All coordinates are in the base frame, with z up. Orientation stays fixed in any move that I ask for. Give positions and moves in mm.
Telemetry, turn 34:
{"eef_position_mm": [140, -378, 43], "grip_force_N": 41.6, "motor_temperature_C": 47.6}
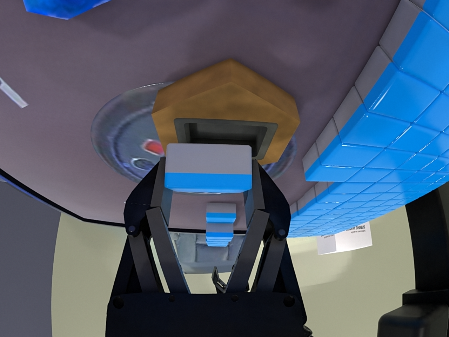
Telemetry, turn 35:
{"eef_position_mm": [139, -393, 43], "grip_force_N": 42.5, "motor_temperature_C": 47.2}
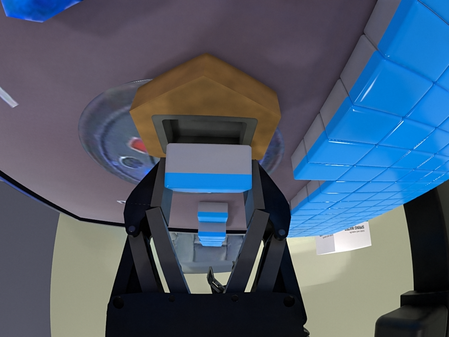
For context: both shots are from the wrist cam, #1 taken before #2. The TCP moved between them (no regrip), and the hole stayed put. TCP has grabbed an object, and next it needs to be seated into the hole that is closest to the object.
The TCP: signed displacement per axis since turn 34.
[-1, -15, 0]

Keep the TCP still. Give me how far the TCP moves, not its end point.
[0, 0, 0]
